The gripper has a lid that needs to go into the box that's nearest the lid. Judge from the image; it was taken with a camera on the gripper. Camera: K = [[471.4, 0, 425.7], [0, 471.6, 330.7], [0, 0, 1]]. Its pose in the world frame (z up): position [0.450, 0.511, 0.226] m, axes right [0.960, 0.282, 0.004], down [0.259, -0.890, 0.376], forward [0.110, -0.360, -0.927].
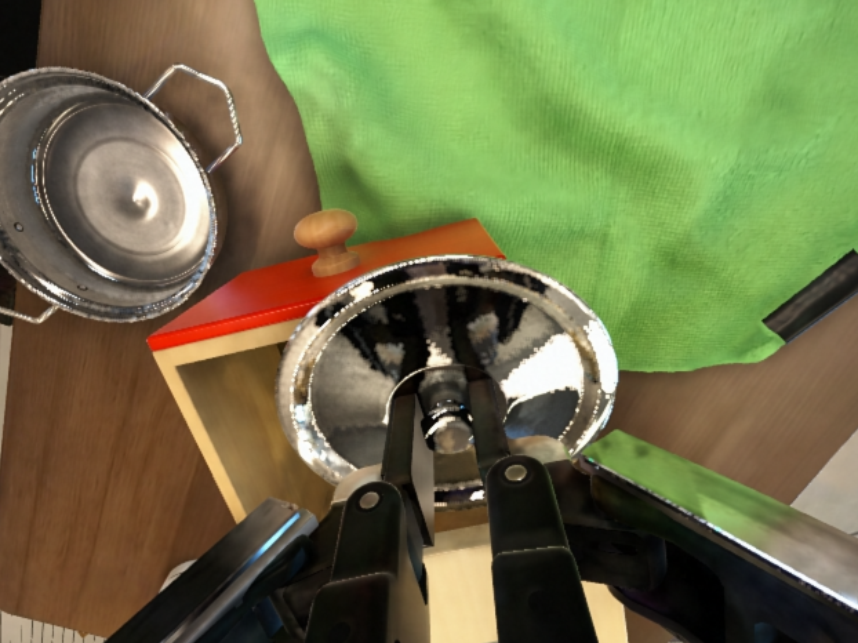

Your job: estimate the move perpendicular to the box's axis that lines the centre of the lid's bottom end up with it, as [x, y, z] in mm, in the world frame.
[-11.4, -41.3, 0.0]
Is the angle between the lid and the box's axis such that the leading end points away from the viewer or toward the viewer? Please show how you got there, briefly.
If it were straight, the lid would be seen about 31° from end-on
It's seen about 44° from end-on
Its back end leans 44 - 31 = 13° away from the viewer, so its leading end points toward the viewer
So: Toward
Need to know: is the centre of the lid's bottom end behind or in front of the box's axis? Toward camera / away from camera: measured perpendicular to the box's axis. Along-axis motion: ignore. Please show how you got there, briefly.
Leading end at (446, 402), box at (379, 476)
Gap along the axis ≈ 11.5 mm
Pushed straight in, it lands at (445, 383)
Its miss has a component of 94.7 px toward the viewer
Scale that way ≈ 2.52 px/mm
Offset = 94.7 / 2.52 = 37.6 mm
So: In front
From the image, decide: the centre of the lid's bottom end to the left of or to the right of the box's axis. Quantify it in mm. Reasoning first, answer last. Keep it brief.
Leading end at (446, 402), box at (379, 476)
Gap along the axis ≈ 11.5 mm
Pushed straight in, it lands at (445, 383)
Its miss has a component of 61.6 px to the right
Scale that way ≈ 2.98 px/mm
Offset = 61.6 / 2.98 = 20.7 mm
So: Right, 20.7 mm
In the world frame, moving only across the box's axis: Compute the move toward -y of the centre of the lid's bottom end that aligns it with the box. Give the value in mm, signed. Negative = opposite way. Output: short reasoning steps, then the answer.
Move to the right ≈ -20.7 mm, along [0.97, 0.23, 0.00]
Move away from the viewer ≈ 37.6 mm, along [0.23, -0.97, 0.00]
y: -20.7 × 0.23 + 37.6 × -0.97 = -41.2 mm
So: 41.2
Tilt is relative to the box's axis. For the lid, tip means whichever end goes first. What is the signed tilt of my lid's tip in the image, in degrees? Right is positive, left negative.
-3°
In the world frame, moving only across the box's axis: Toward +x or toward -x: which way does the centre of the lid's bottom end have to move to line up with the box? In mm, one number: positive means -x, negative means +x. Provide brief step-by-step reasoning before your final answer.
Move to the right ≈ -20.7 mm, along [0.97, 0.23, 0.00]
Move away from the viewer ≈ 37.6 mm, along [0.23, -0.97, 0.00]
x: -20.7 × 0.97 + 37.6 × 0.23 = -11.4 mm
So: 11.4
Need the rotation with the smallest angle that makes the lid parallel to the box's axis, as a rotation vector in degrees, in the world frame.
[-12, -6, 0]
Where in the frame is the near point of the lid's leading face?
(461, 275)
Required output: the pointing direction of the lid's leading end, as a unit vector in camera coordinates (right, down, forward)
[-0.04, -0.57, 0.82]
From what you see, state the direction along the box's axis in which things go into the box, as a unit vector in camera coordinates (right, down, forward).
[0.00, -0.38, 0.93]
